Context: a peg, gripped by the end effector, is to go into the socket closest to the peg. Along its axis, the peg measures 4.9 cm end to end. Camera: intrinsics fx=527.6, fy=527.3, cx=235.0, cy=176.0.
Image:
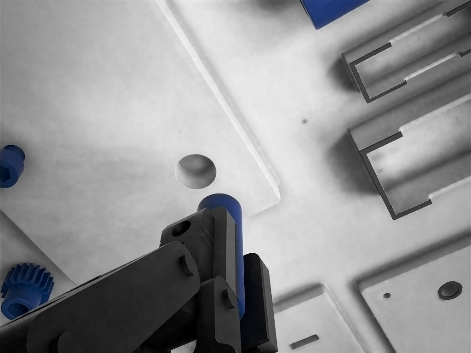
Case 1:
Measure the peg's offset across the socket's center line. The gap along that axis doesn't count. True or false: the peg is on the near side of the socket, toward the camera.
True
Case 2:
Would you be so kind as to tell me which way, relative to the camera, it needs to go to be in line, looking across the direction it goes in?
Away from the camera
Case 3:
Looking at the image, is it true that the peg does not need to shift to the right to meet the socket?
Yes
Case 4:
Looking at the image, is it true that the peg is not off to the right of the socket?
No
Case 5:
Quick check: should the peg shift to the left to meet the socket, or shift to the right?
It should shift to the left.
